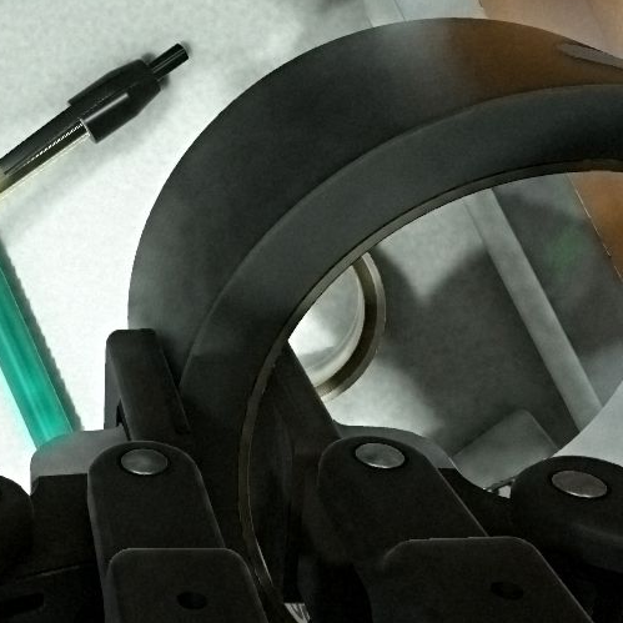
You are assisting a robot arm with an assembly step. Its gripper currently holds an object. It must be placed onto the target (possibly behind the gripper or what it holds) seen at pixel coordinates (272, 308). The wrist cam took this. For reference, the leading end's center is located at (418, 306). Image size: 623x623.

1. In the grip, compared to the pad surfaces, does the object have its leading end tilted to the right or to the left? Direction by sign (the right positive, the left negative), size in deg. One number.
0.3
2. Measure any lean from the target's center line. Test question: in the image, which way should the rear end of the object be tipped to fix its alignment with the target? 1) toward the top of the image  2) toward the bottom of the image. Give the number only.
1
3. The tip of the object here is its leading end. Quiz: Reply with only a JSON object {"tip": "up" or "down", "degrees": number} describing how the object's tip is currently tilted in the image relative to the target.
{"tip": "up", "degrees": 14.0}
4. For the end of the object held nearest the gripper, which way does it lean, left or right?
right
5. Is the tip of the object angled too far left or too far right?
Too far left
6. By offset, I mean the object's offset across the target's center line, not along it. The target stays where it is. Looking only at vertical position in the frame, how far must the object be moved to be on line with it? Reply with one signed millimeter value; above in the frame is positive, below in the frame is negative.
-12 mm
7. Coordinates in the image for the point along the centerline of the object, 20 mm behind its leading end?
(464, 359)
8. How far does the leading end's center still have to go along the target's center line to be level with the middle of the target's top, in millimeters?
Unclear from nearly end-on: about 55 to 83 mm. A look from the side would help.
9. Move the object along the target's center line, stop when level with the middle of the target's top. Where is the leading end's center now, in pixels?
(386, 258)
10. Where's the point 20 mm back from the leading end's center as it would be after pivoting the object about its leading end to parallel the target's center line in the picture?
(433, 328)
